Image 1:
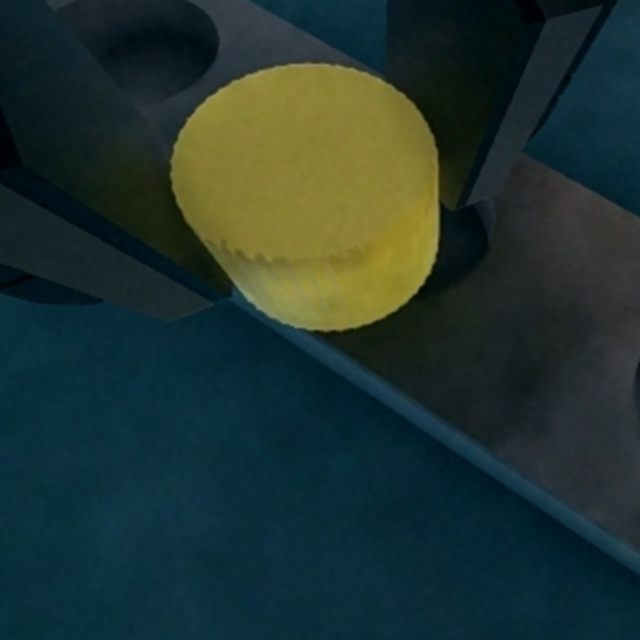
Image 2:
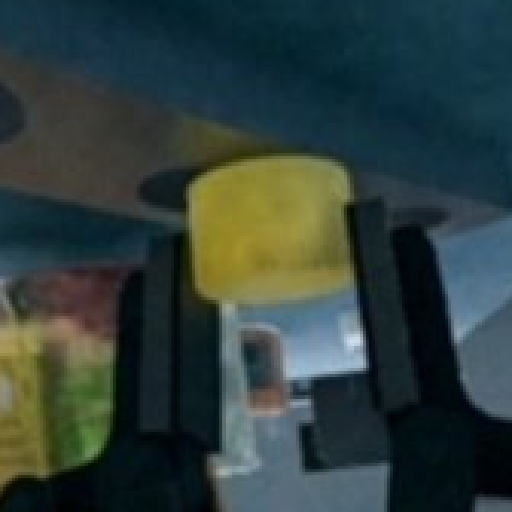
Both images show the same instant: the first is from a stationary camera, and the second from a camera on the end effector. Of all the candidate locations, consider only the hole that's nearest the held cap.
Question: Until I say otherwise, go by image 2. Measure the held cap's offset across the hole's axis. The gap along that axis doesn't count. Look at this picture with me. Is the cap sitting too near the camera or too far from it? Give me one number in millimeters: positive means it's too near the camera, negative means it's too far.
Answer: +4.1 mm
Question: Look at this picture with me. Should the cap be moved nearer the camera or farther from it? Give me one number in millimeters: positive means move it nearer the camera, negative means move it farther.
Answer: -4.1 mm
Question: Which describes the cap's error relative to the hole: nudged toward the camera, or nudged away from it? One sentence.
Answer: It's nudged toward the camera.
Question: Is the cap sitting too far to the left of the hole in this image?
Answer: No
